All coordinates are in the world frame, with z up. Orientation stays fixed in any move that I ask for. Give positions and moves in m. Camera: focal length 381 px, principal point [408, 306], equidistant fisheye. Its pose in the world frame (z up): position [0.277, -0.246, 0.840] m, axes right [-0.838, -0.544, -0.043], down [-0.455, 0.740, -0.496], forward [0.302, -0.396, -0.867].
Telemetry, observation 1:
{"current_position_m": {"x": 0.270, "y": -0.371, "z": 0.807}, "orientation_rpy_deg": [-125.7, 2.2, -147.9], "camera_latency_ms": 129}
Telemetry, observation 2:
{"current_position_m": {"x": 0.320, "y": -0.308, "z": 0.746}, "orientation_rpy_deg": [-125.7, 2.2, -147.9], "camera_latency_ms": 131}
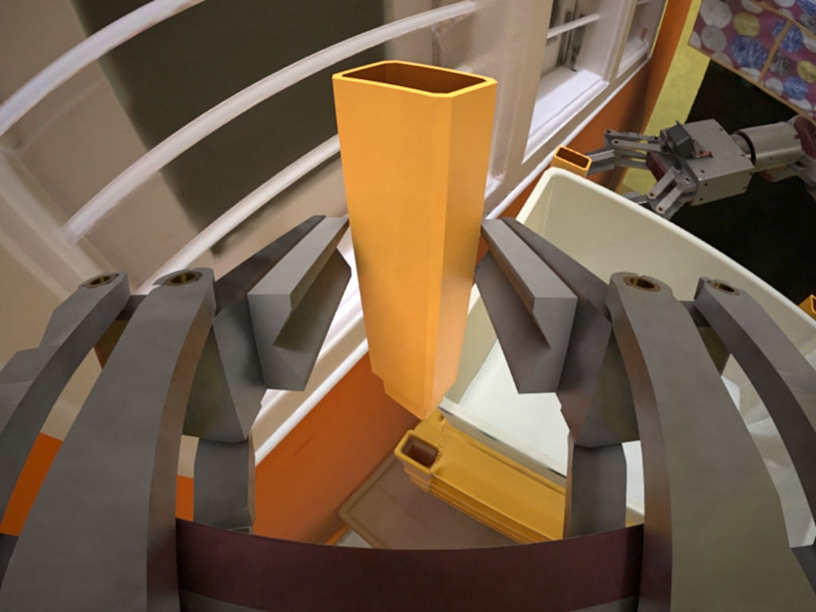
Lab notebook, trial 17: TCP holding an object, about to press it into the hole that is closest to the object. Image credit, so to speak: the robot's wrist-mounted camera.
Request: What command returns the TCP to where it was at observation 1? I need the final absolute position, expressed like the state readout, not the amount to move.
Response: {"x": 0.270, "y": -0.371, "z": 0.807}

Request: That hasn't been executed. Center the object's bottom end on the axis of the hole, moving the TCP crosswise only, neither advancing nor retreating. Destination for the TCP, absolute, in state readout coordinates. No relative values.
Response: {"x": 0.316, "y": -0.302, "z": 0.746}

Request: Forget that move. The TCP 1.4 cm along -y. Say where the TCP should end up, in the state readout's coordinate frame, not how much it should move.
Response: {"x": 0.320, "y": -0.322, "z": 0.746}
